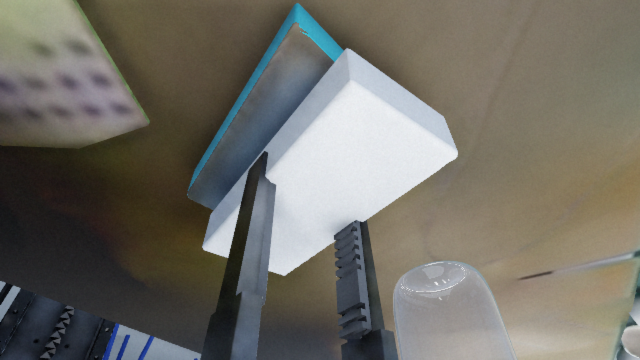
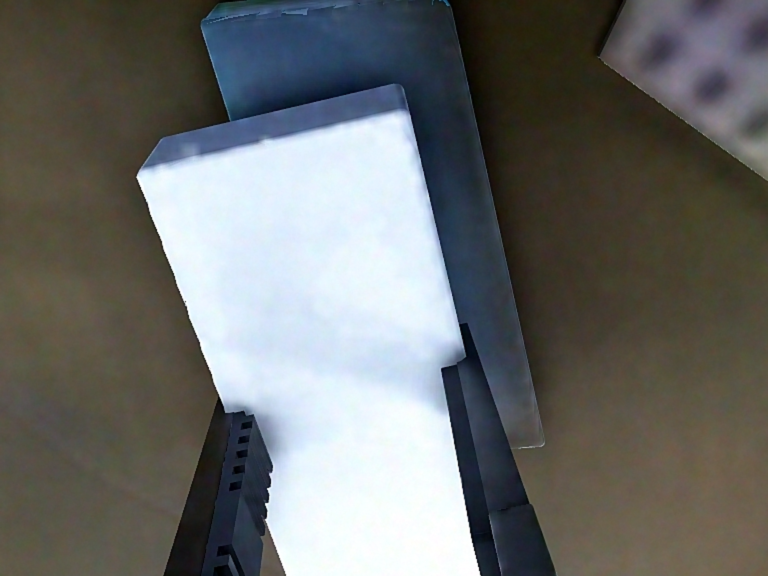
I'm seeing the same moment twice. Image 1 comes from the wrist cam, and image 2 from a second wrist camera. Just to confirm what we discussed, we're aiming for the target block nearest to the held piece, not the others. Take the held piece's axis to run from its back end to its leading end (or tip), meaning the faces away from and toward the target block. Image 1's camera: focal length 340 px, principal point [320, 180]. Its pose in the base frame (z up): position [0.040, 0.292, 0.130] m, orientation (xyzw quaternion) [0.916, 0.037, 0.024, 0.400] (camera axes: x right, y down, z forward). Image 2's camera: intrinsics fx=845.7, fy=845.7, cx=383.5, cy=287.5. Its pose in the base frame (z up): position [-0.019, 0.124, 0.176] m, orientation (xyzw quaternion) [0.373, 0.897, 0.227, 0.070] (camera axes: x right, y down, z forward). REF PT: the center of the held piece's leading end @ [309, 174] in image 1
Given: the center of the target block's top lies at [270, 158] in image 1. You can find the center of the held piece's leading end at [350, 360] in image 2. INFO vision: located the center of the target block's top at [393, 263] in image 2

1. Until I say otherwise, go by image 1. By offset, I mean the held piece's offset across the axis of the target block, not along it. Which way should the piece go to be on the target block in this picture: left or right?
left
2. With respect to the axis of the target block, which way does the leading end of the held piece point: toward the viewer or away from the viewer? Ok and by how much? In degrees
1° toward
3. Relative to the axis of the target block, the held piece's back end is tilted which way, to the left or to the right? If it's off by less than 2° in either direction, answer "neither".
neither
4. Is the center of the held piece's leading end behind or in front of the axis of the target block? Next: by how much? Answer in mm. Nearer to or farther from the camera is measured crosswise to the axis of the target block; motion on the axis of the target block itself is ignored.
5 mm in front
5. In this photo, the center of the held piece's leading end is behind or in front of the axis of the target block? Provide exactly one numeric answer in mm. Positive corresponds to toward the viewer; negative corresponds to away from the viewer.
+5
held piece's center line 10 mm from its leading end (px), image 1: [309, 193]
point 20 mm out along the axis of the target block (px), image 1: [266, 192]
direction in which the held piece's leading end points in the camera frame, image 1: [-0.01, -0.75, 0.67]
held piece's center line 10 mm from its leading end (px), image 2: [350, 387]
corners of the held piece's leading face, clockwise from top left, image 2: [150, 141], [401, 78], [506, 530], [312, 570]
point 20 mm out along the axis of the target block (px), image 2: [399, 309]
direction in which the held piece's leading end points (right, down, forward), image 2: [-0.04, -0.44, 0.90]
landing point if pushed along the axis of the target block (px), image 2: [349, 327]
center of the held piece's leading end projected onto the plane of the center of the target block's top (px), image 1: [309, 153]
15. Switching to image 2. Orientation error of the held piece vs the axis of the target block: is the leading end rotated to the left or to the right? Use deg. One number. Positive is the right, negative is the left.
0
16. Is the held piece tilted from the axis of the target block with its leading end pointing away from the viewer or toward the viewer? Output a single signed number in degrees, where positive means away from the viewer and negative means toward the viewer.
+1
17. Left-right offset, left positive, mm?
10 mm
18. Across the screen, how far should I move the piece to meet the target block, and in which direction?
10 mm to the right
